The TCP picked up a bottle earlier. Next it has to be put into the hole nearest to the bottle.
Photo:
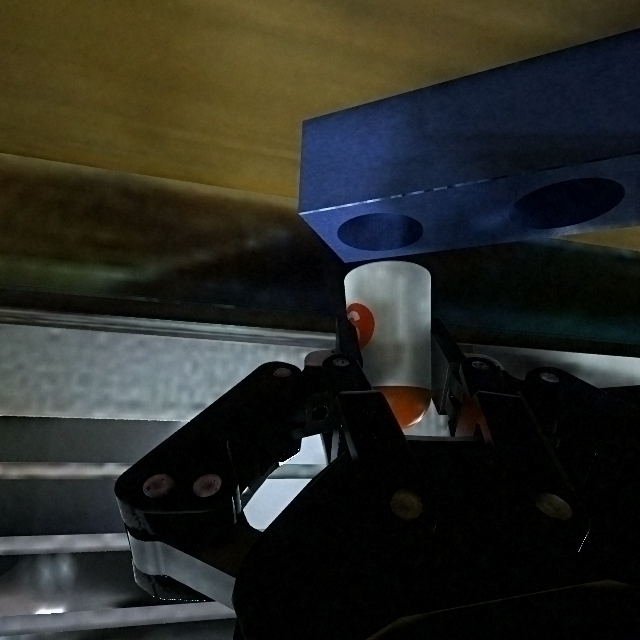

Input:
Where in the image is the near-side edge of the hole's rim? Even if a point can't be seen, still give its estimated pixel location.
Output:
(379, 212)
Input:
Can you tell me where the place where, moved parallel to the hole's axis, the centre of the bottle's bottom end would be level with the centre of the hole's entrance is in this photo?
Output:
(386, 219)
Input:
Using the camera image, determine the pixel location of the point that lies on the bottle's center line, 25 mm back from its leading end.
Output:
(389, 337)
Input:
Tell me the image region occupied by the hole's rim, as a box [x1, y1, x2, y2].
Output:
[337, 213, 423, 250]
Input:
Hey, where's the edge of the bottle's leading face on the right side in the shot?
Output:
(430, 276)
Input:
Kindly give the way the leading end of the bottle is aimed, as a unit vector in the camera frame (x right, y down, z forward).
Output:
[0.02, -0.95, 0.31]
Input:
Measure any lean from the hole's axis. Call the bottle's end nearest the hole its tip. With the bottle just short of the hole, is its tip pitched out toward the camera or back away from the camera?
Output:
Back away from the camera
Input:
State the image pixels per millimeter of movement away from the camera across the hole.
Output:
1.0
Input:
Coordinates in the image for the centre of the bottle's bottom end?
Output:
(386, 278)
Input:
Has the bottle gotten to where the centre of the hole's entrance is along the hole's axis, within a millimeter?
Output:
no
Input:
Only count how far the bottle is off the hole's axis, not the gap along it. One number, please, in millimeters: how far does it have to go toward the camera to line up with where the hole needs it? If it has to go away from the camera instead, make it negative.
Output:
-13 mm
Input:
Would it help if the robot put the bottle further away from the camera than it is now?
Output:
Yes
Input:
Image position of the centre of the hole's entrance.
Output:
(379, 233)
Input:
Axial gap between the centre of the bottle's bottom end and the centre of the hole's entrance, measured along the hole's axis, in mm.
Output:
27 mm
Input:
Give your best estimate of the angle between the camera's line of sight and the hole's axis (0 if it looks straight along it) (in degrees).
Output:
64
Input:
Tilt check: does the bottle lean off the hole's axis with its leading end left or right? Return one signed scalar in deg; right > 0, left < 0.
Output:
-1
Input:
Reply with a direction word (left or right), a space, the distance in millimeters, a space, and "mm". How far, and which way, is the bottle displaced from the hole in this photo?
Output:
right 3 mm
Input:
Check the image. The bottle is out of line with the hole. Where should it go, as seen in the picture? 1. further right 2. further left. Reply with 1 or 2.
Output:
2
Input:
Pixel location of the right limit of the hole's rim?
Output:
(423, 232)
